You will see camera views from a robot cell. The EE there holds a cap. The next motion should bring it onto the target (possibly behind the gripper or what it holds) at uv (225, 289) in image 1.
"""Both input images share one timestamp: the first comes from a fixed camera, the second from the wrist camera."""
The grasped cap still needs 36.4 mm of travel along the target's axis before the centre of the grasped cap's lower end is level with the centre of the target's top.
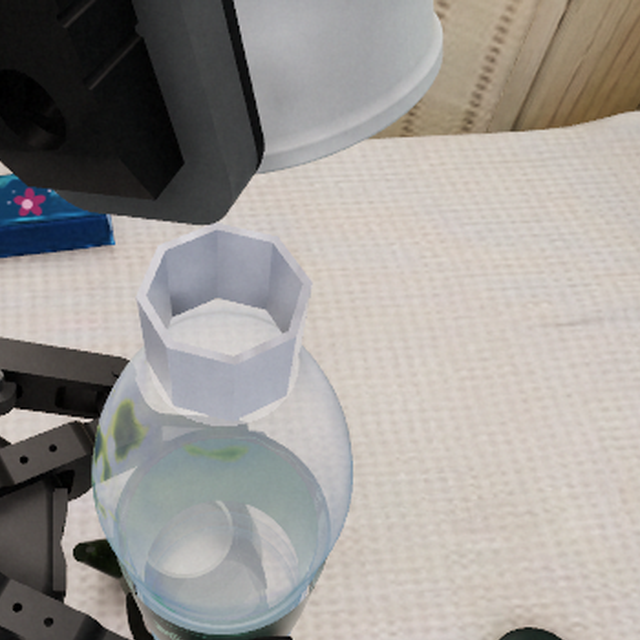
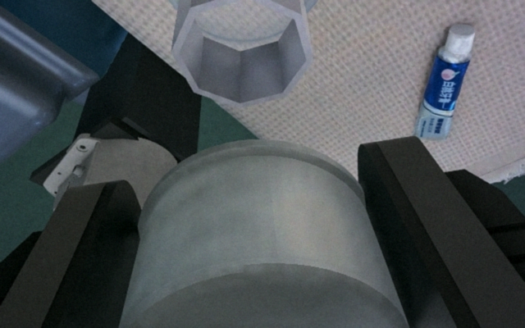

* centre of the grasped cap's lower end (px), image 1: [275, 82]
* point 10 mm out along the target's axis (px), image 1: [225, 243]
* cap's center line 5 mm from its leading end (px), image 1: [266, 33]
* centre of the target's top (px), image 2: [243, 57]
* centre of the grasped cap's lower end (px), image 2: [257, 239]
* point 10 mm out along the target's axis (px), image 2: [243, 92]
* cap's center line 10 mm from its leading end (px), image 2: [260, 292]
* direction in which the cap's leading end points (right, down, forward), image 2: [-0.05, -0.54, 0.84]
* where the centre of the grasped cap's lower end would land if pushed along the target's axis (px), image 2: [252, 78]
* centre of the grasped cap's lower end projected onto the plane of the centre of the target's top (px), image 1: [260, 297]
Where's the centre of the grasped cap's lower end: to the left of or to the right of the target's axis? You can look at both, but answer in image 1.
right
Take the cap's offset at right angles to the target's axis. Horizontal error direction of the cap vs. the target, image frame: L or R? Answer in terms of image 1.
R
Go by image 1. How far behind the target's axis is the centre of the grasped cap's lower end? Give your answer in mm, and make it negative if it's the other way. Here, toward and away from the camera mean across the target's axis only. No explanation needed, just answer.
-1
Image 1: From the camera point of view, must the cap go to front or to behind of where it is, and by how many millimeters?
To behind, 1 mm
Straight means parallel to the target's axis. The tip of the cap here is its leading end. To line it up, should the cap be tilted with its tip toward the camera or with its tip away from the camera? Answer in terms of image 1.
Tilt it 11° with its tip away from the camera.
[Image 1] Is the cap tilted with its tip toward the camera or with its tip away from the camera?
It's tilted 11° with its tip toward the camera.
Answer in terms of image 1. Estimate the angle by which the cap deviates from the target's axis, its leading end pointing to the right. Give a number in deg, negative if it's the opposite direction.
+15
